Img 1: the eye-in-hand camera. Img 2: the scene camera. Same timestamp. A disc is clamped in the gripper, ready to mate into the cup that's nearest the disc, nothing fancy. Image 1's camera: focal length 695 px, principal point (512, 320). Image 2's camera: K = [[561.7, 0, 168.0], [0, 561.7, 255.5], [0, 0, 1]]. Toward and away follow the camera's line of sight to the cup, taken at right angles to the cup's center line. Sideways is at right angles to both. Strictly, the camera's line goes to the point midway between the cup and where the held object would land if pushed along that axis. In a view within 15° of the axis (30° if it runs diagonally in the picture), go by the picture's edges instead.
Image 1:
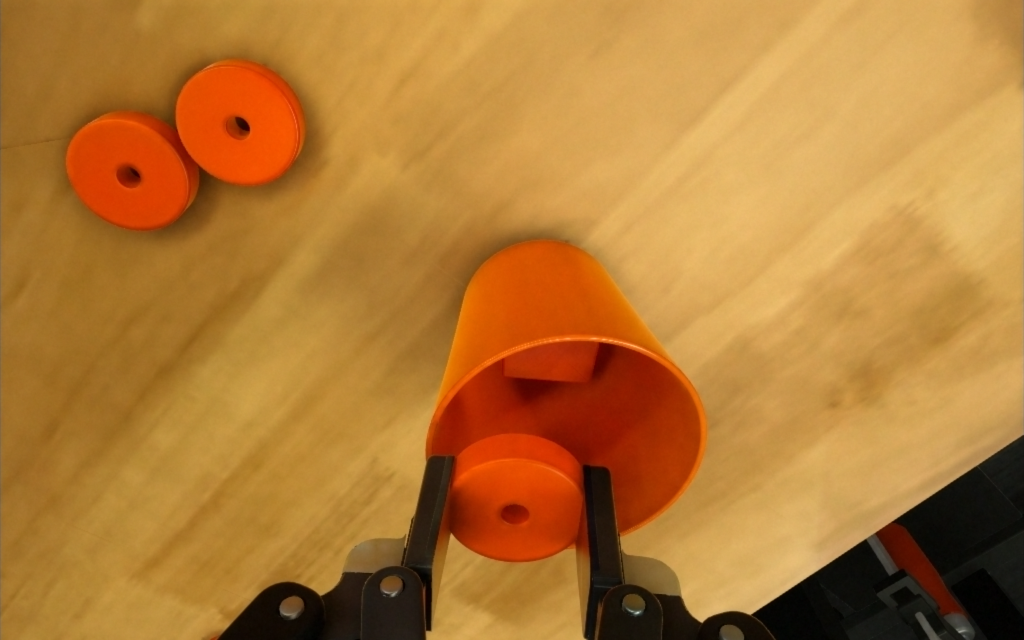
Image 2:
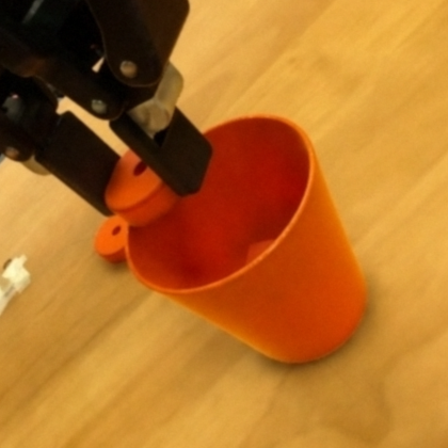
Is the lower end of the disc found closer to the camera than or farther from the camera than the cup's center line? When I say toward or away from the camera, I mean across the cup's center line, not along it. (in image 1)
closer
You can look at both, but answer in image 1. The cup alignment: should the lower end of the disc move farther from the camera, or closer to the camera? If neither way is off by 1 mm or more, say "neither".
farther
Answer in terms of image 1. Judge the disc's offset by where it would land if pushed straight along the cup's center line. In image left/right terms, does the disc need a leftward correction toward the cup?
No
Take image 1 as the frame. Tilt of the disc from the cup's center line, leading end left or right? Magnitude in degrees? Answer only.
right, 6 degrees
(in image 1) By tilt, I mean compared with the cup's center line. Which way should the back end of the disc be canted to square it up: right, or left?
It should be canted right.
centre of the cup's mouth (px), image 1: (567, 454)
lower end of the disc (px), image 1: (516, 485)
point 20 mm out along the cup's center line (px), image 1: (577, 508)
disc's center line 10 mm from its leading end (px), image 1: (515, 514)
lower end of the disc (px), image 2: (159, 184)
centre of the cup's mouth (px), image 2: (210, 197)
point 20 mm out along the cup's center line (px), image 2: (179, 162)
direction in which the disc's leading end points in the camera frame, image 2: [0.64, 0.51, 0.58]
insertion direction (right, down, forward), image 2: [0.57, 0.53, 0.64]
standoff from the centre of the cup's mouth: 1.18 cm
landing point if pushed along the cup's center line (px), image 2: (177, 203)
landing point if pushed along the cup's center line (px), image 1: (513, 454)
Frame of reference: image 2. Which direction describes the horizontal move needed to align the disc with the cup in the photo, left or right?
Right
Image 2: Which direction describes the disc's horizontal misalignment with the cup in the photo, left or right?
Left
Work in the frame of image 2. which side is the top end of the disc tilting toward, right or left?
left
